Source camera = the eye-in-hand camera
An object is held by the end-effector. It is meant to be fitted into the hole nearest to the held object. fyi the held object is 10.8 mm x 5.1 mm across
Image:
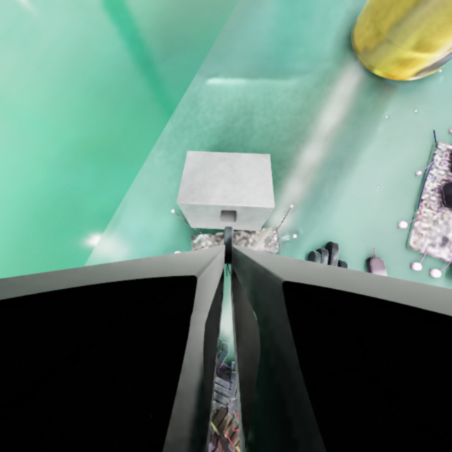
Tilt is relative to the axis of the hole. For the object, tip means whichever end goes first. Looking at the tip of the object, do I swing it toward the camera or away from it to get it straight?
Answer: Away
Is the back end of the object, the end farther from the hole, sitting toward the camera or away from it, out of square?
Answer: Away from it
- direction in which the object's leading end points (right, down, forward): [0.03, -0.99, 0.10]
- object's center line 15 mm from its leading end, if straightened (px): (227, 251)
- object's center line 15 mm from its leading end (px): (228, 252)
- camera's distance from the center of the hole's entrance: 9.0 cm
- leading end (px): (228, 226)
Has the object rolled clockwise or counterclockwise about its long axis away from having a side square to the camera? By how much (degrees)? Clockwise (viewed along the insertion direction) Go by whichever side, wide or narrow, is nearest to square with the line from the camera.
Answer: 1° clockwise
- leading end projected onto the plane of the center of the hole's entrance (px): (229, 215)
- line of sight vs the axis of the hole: 64°
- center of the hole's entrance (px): (228, 216)
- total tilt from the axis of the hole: 17°
